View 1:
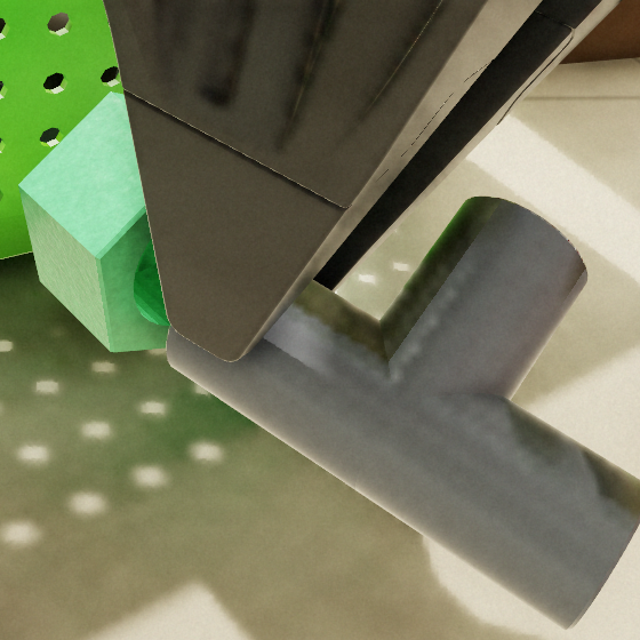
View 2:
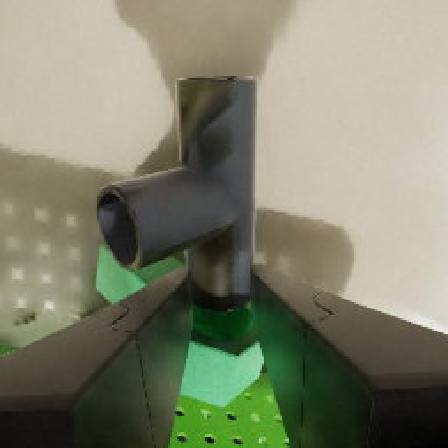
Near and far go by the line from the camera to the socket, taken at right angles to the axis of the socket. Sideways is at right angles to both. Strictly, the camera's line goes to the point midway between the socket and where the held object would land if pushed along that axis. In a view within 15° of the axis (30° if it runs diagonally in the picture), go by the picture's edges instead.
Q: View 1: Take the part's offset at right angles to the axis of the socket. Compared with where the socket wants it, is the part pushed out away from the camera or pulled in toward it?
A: Pushed out

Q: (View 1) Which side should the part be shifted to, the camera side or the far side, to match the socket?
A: The camera side, 3.2 mm.

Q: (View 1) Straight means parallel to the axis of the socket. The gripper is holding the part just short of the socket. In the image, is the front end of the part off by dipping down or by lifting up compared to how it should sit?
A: down

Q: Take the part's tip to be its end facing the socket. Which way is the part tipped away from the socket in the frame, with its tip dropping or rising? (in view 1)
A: dropping

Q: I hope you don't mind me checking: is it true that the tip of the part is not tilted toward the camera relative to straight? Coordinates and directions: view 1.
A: No

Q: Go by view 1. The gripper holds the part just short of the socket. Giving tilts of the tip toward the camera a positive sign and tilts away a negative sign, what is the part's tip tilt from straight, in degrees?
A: +11°

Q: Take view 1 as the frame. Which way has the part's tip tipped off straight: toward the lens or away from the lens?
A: Toward the lens, by 11°.

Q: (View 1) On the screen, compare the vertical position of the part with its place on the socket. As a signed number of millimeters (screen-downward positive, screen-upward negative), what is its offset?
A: +3.5 mm

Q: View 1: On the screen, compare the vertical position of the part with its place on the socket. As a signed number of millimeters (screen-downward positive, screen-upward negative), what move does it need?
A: -3.5 mm
